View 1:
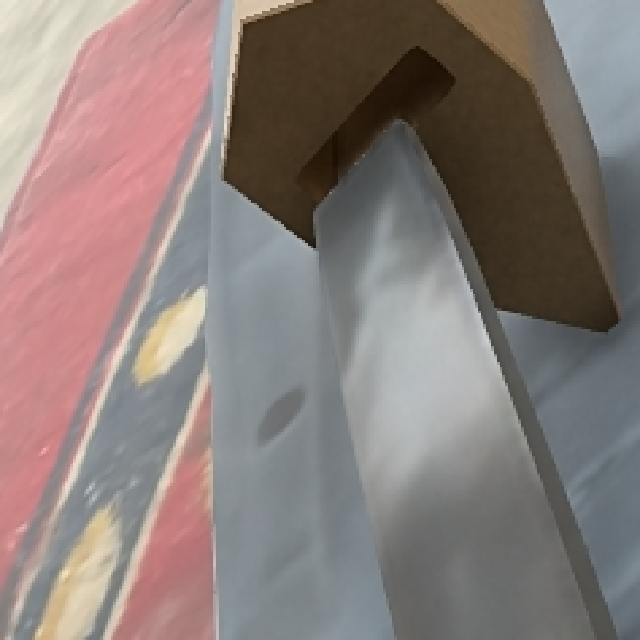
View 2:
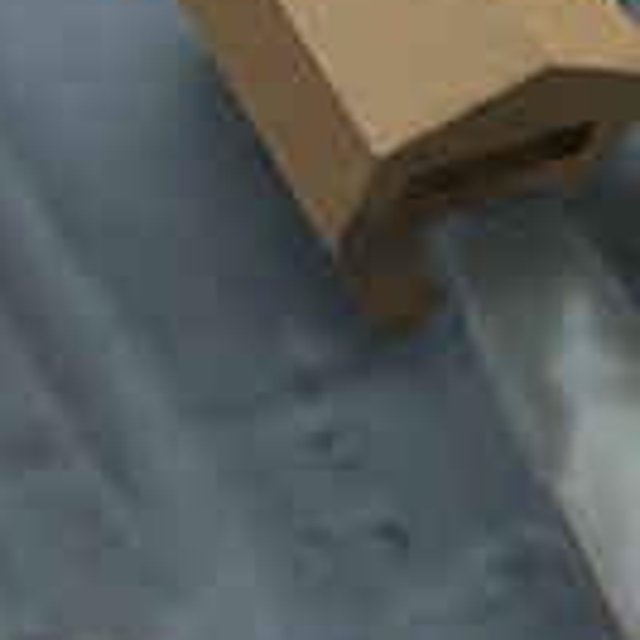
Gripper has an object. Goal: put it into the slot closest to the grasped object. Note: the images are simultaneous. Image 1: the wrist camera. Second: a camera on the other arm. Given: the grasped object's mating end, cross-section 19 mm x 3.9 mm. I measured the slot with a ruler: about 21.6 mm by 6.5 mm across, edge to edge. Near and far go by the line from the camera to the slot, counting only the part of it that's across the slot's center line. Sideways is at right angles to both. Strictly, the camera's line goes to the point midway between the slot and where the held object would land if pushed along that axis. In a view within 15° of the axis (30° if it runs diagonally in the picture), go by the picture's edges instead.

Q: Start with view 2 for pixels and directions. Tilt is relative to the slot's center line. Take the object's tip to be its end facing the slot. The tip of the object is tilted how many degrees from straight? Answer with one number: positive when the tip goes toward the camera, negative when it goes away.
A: +10°

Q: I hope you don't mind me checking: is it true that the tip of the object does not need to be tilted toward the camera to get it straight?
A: Yes

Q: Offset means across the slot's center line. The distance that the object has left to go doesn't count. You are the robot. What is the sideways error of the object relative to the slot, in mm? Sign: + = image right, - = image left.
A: -2.8 mm

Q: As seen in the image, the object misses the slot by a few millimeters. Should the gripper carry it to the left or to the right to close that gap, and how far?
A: To the right, 2.8 mm

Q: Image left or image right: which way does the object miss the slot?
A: Image left

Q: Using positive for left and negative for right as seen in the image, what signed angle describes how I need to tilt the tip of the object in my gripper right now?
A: 4°
